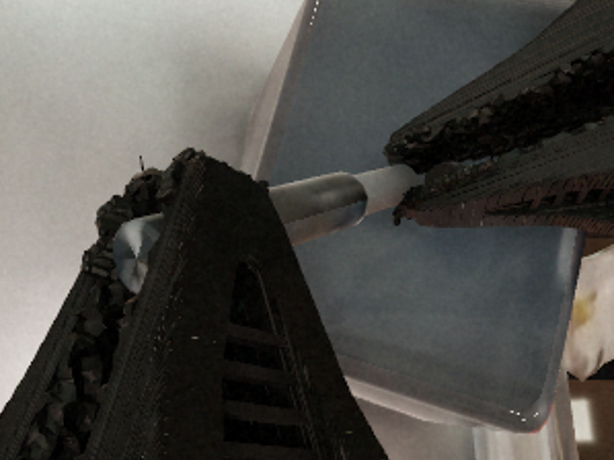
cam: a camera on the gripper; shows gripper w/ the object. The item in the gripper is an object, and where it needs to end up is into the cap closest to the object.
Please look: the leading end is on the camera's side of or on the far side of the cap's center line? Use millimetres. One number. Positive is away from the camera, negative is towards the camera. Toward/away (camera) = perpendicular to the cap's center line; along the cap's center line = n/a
3.0

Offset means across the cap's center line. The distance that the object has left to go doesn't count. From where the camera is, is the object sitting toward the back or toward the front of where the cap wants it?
back

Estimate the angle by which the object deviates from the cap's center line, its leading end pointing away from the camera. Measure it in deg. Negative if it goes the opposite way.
8

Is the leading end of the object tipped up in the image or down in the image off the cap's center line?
up

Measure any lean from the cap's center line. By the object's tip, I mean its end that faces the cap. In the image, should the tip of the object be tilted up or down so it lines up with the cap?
down
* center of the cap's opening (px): (443, 183)
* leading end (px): (401, 183)
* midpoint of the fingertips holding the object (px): (197, 174)
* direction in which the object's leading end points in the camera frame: [0.62, -0.11, 0.78]
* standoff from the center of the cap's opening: 11.8 mm
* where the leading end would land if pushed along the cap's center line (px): (429, 189)
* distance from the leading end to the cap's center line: 3.6 mm
